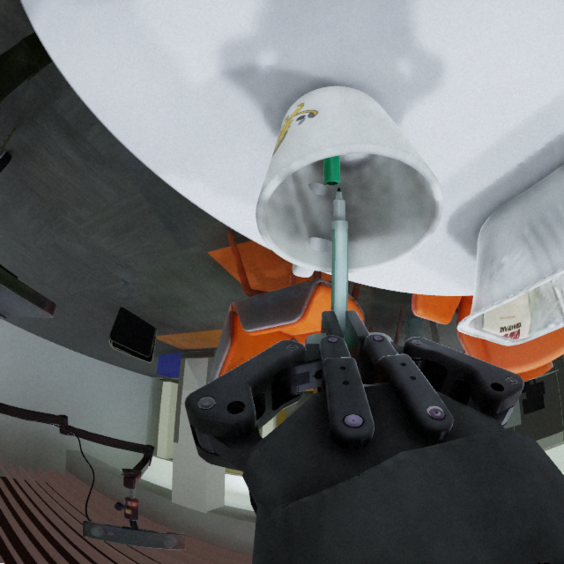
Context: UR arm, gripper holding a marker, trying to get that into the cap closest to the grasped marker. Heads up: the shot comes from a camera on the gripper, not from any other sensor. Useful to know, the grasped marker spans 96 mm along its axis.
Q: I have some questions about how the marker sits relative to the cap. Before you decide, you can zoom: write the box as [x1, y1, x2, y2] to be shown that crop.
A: [290, 150, 390, 250]
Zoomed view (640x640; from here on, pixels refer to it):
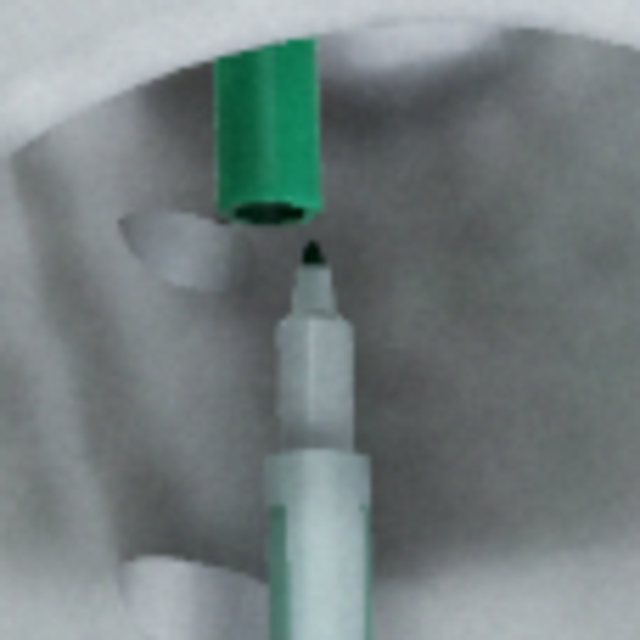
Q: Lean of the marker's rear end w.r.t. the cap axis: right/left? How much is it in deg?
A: 0°
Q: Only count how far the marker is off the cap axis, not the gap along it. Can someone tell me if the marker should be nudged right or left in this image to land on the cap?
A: It should be nudged left.
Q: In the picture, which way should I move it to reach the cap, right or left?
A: left
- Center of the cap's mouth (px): (269, 213)
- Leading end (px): (312, 240)
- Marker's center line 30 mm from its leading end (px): (318, 547)
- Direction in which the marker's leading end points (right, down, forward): [0.00, -1.00, -0.06]
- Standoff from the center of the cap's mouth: 2.3 mm
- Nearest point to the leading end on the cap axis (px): (270, 236)
